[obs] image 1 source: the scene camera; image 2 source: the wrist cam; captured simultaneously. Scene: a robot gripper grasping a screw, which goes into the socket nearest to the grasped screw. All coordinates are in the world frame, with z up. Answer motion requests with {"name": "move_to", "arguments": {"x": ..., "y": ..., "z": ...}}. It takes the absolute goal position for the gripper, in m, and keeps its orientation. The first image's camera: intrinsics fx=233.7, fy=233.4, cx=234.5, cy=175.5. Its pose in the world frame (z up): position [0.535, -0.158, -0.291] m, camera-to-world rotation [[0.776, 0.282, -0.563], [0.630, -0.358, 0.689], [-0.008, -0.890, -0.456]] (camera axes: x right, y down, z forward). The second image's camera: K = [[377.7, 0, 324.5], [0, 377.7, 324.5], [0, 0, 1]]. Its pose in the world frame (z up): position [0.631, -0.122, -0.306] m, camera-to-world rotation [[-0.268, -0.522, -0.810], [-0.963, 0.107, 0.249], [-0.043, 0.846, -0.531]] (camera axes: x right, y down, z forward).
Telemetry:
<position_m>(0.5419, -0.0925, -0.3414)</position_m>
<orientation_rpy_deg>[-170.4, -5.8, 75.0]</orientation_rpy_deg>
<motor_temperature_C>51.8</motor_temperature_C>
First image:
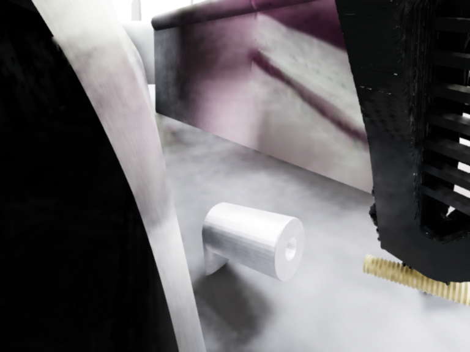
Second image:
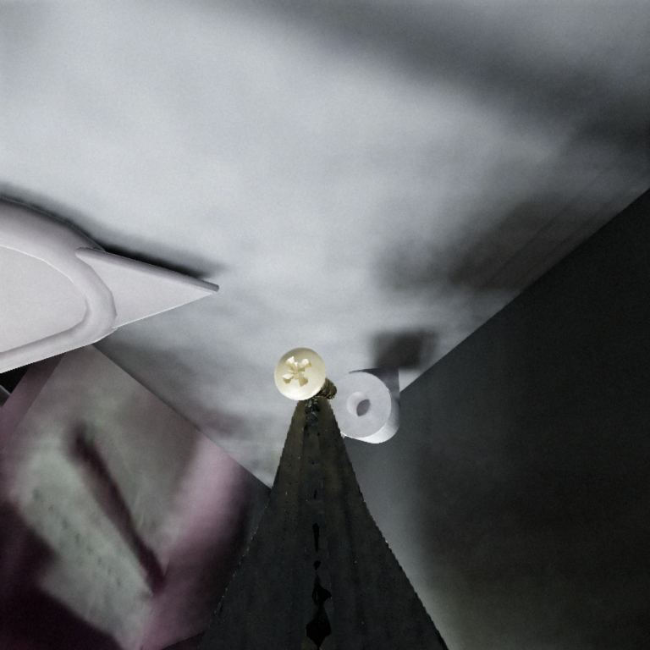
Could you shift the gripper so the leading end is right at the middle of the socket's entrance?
{"name": "move_to", "arguments": {"x": 0.5198, "y": -0.0974, "z": -0.3454}}
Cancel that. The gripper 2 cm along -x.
{"name": "move_to", "arguments": {"x": 0.5219, "y": -0.0925, "z": -0.3414}}
